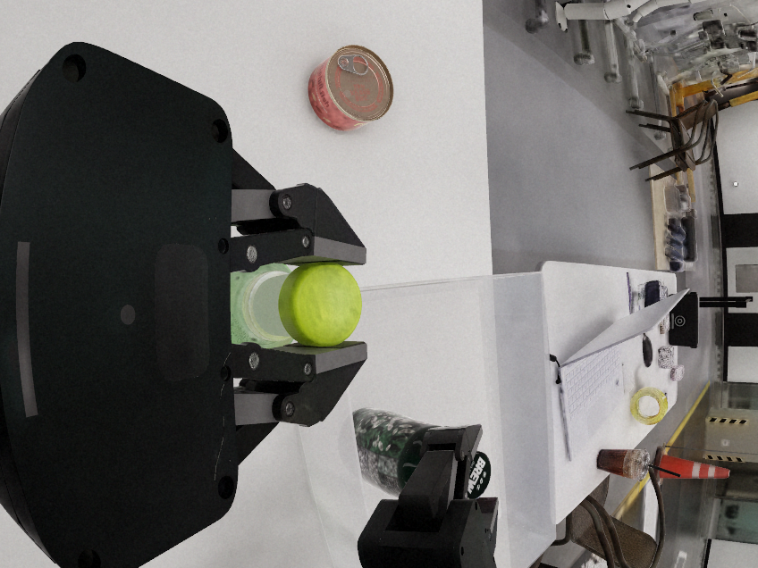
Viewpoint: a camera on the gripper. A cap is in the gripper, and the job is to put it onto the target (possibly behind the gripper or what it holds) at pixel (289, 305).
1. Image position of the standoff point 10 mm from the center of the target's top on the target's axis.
(300, 304)

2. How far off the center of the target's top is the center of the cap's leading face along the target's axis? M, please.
0.025 m

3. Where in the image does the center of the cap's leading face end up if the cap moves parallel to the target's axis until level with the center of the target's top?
(285, 306)

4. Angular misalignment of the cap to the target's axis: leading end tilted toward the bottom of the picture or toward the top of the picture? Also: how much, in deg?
0°

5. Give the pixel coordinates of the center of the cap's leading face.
(314, 304)

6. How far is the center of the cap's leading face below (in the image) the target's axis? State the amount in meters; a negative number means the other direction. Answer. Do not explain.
0.000

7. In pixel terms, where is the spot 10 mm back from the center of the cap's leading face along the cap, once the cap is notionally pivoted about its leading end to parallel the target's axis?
(328, 303)

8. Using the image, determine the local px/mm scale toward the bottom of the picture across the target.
2.4

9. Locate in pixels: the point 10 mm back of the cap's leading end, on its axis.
(327, 304)

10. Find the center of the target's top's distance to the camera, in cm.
18.9 cm

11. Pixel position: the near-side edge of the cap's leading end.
(277, 306)

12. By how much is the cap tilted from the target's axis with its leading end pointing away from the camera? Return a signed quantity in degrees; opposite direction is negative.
2

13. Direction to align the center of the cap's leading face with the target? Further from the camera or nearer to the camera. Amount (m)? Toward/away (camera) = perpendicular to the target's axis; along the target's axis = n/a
0.002 m further
